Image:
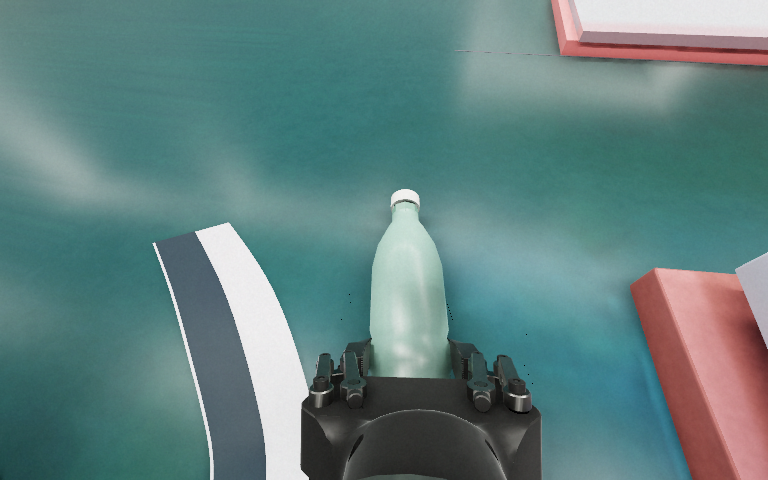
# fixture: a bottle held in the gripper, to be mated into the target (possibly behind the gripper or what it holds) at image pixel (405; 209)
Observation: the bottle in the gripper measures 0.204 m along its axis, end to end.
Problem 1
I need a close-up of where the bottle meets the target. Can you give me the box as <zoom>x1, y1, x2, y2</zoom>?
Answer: <zoom>320, 130, 480, 290</zoom>
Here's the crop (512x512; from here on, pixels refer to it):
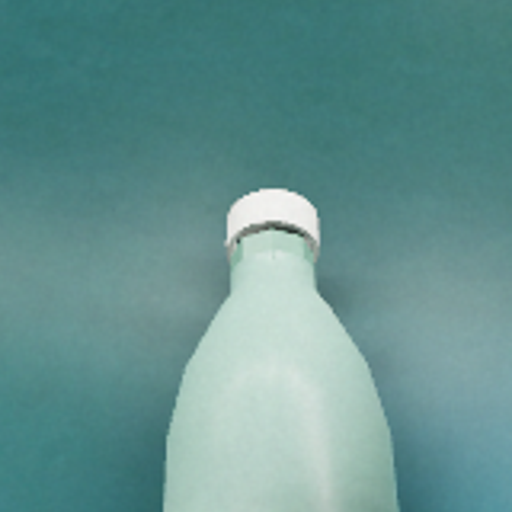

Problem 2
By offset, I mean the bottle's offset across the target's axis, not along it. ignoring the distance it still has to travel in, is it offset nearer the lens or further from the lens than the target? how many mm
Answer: nearer the lens, 15.5 mm

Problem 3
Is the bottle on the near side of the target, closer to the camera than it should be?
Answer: Yes

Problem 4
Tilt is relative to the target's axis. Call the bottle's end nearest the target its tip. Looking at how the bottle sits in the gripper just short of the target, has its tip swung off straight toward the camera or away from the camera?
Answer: Its tip has swung 4° toward the camera.

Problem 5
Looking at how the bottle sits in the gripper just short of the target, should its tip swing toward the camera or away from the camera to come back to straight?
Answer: Its tip should swing 4° away from the camera.

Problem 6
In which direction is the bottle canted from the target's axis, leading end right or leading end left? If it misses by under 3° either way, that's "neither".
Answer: neither

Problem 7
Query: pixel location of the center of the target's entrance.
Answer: (272, 252)

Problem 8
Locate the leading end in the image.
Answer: (271, 255)

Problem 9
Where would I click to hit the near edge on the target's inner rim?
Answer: (272, 224)

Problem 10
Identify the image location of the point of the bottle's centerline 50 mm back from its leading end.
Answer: (276, 399)

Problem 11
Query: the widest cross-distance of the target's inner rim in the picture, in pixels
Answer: 80 px

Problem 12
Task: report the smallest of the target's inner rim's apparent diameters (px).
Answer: 53 px

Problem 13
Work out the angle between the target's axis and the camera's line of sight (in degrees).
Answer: 48°

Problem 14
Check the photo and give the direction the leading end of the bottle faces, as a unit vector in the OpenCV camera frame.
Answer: [0.01, -0.85, 0.52]

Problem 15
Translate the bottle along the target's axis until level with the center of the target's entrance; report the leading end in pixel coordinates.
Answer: (272, 220)
